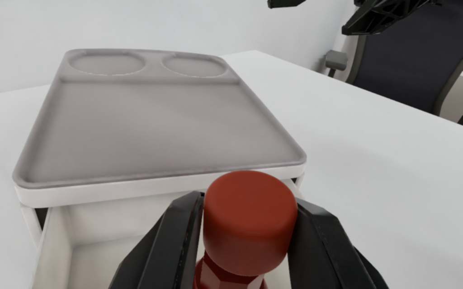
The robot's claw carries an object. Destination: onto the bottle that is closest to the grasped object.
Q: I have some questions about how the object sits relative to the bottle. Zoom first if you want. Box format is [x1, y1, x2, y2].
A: [150, 149, 290, 289]
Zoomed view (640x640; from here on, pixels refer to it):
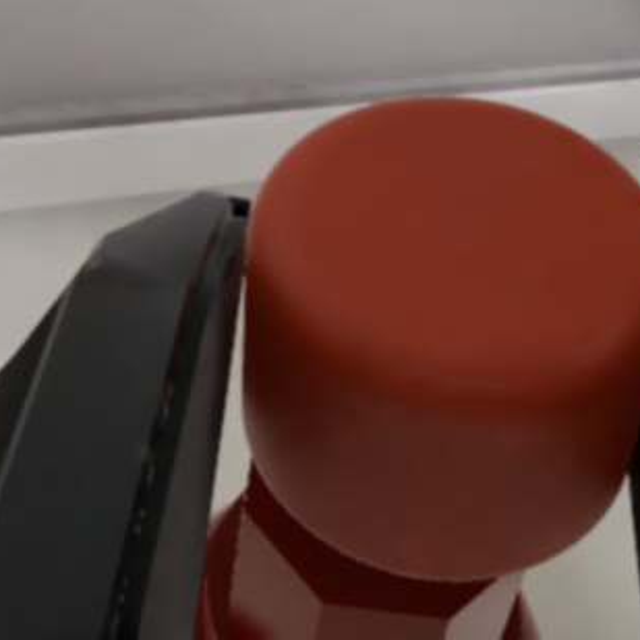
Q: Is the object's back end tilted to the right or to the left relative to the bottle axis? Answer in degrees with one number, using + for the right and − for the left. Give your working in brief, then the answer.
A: Lower end at (436, 403)
20 mm back along its center line: (464, 215)
If it were straight, that would be at (485, 219)
The difference has a component of 21.2 px to the left
At about 14.39 px/mm, that's 21.2 / 14.39 = 1.5 mm
Its back end leans asin(1.5 / 20) = 4° that way, so its lower end points to the right
=> -4
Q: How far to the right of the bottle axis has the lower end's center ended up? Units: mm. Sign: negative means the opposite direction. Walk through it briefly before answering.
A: Lower end at (436, 403), bottle at (392, 474)
Gap along the axis ≈ 9.8 mm
Pushed straight on, it lands at (415, 479)
Its miss has a component of 23.9 px to the right
Scale that way ≈ 12.2 px/mm
Offset = 23.9 / 12.2 = 2.0 mm
=> 2.0
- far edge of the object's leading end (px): (469, 269)
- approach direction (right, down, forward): [-0.15, 0.83, 0.54]
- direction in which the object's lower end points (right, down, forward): [-0.07, 0.84, 0.54]
